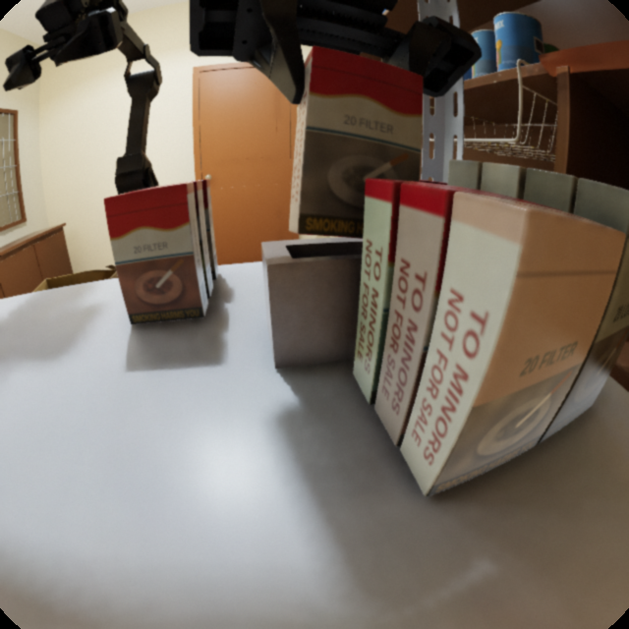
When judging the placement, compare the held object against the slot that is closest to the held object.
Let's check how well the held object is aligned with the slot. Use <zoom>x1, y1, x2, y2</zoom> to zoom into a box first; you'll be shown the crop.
<zoom>140, 0, 510, 370</zoom>
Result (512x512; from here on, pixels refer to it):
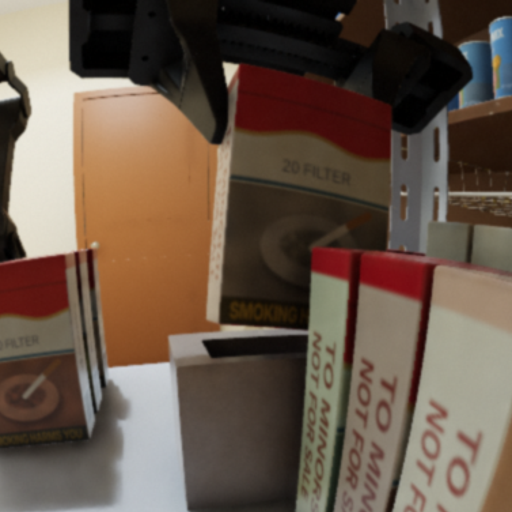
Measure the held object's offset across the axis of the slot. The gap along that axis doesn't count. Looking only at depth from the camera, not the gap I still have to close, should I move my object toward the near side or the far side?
Toward the far side.
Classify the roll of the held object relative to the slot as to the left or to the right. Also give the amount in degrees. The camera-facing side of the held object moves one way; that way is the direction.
1.4° right
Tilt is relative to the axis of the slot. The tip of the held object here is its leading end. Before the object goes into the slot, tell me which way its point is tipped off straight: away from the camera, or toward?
Toward
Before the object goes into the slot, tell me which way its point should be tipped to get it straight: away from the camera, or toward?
Away
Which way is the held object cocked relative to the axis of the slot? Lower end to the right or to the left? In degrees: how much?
3.0° left
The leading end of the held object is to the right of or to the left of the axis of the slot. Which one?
Right
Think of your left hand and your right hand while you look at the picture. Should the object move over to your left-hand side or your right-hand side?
It should move over to the left-hand side.
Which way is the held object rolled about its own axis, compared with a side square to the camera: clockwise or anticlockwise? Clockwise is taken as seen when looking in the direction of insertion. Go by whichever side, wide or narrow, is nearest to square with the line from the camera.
Anticlockwise
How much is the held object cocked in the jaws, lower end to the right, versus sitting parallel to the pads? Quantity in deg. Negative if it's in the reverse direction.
-0.6
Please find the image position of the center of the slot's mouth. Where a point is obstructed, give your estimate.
[285, 343]
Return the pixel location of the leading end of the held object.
[292, 327]
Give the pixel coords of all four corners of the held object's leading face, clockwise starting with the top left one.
[205, 320], [347, 331], [379, 338], [218, 324]
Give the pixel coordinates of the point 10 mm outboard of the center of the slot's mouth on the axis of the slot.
[286, 315]
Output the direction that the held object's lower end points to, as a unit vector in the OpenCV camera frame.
[-0.07, 0.95, 0.31]
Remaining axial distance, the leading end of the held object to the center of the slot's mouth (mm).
6.6 mm
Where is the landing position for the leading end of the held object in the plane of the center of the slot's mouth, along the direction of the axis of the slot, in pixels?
[291, 346]
